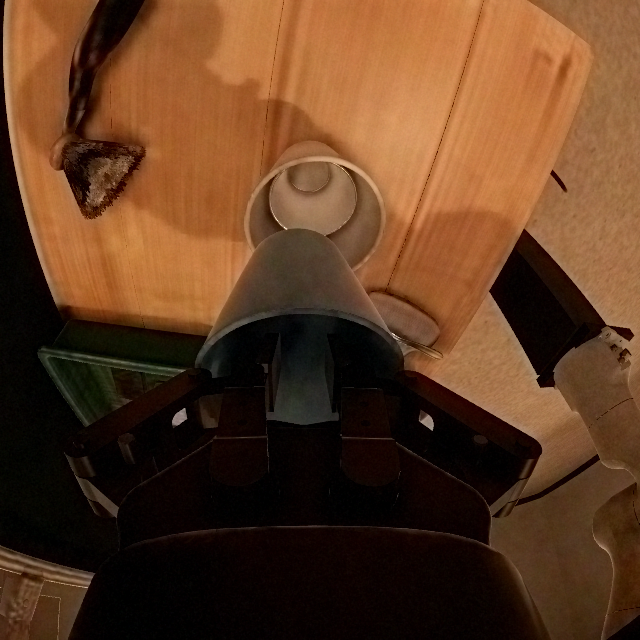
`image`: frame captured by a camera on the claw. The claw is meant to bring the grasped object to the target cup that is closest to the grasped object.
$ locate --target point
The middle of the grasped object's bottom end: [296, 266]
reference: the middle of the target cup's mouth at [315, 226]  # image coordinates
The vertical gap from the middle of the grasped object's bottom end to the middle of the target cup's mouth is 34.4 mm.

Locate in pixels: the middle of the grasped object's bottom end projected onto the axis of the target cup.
[319, 256]
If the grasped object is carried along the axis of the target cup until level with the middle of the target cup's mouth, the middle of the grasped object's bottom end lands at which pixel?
[296, 236]
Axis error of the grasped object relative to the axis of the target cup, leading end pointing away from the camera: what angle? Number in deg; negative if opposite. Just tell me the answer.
-1
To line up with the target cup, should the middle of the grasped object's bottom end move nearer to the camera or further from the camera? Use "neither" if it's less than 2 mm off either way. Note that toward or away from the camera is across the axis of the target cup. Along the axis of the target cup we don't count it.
Nearer
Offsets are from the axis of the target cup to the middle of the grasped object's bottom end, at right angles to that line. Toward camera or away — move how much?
6 mm toward the camera.
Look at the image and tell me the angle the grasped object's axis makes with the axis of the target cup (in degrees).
1°
